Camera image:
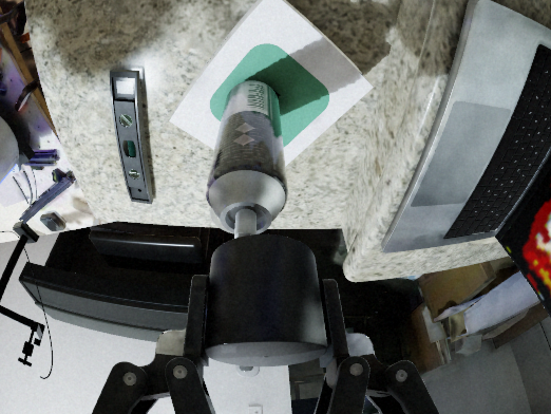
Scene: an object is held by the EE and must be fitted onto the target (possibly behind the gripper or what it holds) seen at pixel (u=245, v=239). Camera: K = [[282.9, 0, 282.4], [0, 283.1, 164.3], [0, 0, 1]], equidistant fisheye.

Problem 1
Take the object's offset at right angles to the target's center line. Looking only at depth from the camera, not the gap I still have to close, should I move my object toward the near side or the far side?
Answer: Toward the far side.
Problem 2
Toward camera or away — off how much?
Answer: 2.3 mm toward the camera.
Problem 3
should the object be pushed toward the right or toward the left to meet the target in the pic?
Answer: toward the left
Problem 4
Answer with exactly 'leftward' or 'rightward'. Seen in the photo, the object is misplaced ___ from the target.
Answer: rightward
